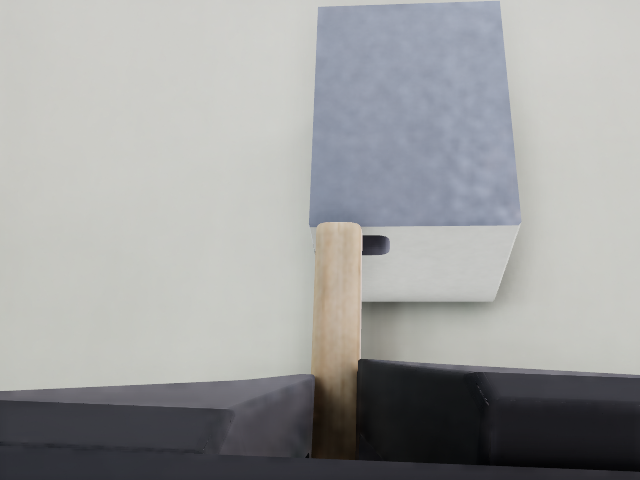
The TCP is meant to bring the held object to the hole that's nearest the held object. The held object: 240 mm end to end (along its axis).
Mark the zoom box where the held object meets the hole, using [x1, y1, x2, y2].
[250, 200, 500, 450]
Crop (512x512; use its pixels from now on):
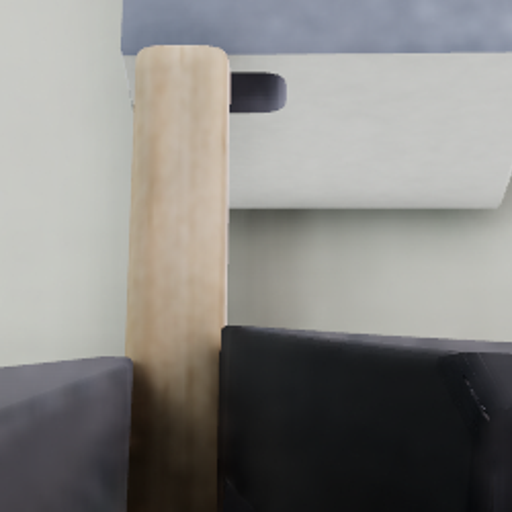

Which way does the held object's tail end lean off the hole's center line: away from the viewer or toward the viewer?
away

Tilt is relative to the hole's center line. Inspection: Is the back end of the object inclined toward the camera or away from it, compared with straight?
The back end is inclined 4.2° away from the camera.

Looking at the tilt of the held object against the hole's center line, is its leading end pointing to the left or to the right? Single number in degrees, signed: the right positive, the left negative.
0.3

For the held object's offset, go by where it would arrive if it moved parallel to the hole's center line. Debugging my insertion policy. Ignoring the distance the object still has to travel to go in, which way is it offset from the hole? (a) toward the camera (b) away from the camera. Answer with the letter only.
a

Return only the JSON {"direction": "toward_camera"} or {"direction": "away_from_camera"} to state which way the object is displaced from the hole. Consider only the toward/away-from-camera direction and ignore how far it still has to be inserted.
{"direction": "toward_camera"}

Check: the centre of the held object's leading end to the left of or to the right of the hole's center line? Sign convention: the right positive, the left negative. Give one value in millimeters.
-4.7

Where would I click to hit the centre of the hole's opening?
(238, 93)

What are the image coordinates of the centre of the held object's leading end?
(183, 60)

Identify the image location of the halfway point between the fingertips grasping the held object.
(172, 430)

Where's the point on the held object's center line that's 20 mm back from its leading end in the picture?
(177, 299)

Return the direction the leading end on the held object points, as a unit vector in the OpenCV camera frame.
[0.03, -0.93, 0.37]

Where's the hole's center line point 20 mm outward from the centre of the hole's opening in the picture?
(238, 316)

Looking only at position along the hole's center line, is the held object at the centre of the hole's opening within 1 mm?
yes

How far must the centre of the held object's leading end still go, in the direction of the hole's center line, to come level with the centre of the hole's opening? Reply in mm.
0.7 mm

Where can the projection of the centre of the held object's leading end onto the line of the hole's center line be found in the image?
(238, 100)

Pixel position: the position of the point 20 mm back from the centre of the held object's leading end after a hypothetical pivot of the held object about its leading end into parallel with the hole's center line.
(178, 294)

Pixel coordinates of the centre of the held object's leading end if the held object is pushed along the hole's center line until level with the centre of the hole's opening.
(183, 53)
